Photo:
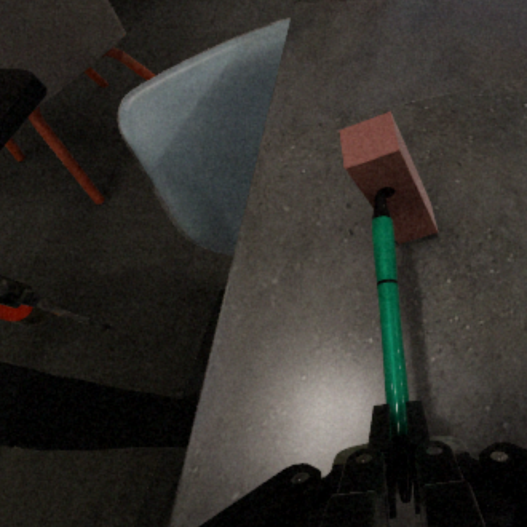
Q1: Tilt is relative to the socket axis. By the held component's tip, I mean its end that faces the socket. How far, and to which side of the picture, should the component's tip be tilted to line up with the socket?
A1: 4.4° to the left
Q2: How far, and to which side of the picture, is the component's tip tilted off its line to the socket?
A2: 4.4° to the right
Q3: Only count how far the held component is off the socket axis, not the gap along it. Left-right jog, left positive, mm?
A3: -3.7 mm
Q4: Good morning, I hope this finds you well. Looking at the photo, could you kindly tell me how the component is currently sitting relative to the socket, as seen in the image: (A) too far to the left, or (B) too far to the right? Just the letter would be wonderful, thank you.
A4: A
